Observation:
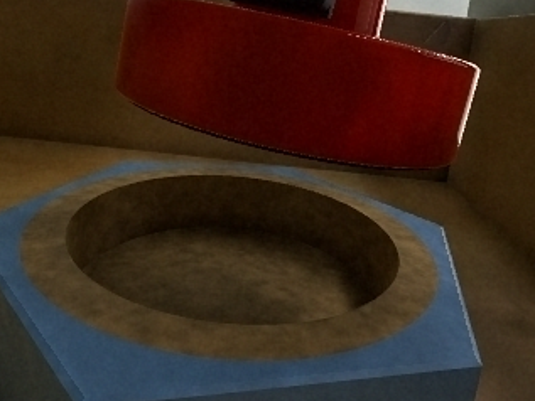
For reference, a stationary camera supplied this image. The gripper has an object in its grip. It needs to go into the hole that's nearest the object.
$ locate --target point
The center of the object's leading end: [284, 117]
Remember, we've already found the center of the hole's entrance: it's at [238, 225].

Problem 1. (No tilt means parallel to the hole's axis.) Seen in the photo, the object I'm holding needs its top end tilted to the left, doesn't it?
Yes

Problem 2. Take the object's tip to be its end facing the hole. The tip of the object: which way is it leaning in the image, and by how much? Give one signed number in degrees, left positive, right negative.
5°

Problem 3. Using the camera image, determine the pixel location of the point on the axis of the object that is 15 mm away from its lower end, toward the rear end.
[298, 52]

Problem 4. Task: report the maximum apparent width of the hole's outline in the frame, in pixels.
334 px

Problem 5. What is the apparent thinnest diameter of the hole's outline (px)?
147 px

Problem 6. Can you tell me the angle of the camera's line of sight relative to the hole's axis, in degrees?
66 deg

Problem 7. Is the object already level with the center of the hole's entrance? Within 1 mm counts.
no

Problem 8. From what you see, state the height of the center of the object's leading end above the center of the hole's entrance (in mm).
27 mm

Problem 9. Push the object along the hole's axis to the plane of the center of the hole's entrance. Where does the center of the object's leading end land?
[270, 230]
